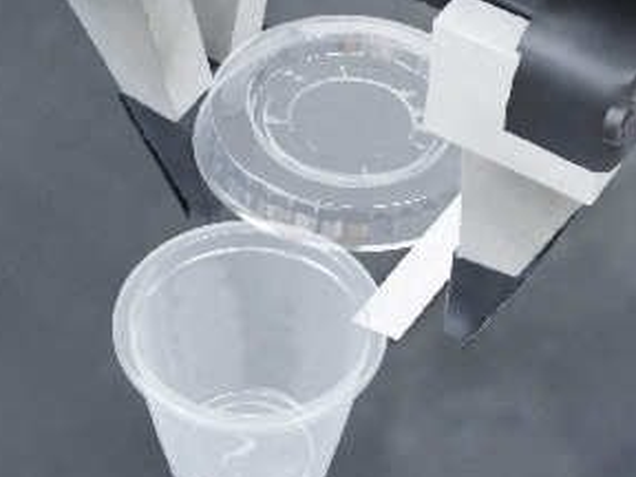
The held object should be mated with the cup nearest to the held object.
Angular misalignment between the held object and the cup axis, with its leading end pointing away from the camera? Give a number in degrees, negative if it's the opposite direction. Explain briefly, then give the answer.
If it were straight, the held object would be seen about 44° from end-on
It's seen about 48° from end-on
Its tail end leans 48 - 44 = 4° further from the camera, so its leading end points nearer to the camera
So: -4
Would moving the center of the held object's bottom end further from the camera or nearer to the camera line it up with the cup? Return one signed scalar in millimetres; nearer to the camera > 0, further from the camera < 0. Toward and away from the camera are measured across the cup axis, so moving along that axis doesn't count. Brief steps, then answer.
Leading end at [349, 142], cup at [250, 318]
Gap along the axis ≈ 31.9 mm
Pushed straight on, it lands at [342, 281]
Its miss has a component of 40.2 px further from the camera
Scale that way ≈ 4.77 px/mm
Offset = 40.2 / 4.77 = 8.4 mm
So: 8.4
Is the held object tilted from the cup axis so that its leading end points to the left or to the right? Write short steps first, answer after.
Leading end at [349, 142]
10 mm back along its center line: [354, 92]
If it were straight, that would be at [352, 95]
The difference has a component of 2.2 px to the right
At about 6.78 px/mm, that's 2.2 / 6.78 = 0.3 mm
Its tail end leans asin(0.3 / 10) = 2° that way, so its leading end points to the left
So: Left
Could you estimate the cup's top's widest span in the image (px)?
275
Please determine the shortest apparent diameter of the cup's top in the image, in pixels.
209
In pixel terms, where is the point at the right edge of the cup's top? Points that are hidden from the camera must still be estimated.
[389, 323]
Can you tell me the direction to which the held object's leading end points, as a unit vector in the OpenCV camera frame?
[-0.03, 0.71, 0.70]
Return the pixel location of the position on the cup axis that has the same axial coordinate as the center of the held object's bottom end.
[251, 180]
